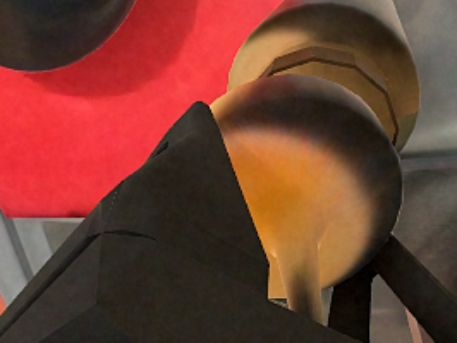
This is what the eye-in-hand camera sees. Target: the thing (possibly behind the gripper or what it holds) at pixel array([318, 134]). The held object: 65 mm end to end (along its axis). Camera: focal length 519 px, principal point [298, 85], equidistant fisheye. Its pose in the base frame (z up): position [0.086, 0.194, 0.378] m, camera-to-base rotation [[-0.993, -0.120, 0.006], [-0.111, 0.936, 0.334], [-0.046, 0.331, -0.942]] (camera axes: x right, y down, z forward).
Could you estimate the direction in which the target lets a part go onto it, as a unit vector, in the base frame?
[0.00, 0.00, -1.00]
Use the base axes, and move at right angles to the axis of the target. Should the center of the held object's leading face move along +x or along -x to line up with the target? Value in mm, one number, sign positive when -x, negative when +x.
+9.1
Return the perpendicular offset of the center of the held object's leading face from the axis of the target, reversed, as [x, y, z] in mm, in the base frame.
[-9.1, 2.0, 0.0]
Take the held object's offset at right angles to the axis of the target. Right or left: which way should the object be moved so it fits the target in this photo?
right
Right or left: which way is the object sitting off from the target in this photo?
left
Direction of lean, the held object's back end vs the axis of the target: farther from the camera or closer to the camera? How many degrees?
farther, 1 degree
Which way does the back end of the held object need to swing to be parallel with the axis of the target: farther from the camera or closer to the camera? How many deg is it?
closer, 1 degree
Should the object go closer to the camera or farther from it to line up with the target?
Farther
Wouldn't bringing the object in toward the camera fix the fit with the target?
No
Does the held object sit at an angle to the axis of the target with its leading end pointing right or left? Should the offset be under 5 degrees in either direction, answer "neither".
left
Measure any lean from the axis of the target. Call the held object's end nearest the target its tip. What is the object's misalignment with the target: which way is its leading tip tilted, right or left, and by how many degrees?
Left, 12 degrees
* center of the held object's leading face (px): [285, 178]
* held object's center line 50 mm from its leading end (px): [322, 306]
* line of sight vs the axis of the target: 25 degrees
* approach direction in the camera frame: [0.05, -0.33, 0.94]
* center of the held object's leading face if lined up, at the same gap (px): [317, 188]
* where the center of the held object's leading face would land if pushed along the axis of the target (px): [293, 126]
